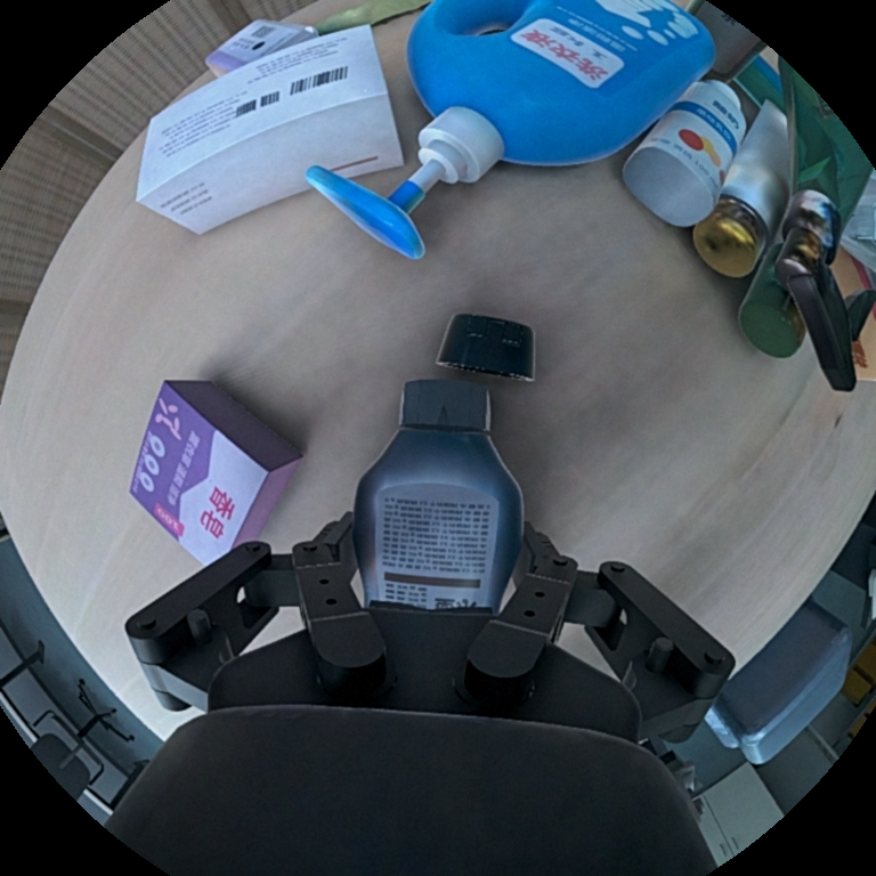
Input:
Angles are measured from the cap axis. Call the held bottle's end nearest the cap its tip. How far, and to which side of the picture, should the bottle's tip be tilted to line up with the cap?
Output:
6.6° to the right
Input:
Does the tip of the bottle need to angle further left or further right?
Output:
Further right
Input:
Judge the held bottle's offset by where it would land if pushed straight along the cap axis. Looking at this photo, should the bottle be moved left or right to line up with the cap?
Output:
It should be moved right.
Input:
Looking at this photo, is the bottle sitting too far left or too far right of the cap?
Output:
It's sitting too far left.
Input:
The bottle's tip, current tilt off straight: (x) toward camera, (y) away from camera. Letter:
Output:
y
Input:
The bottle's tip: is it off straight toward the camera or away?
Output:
Away, by 11.8°.
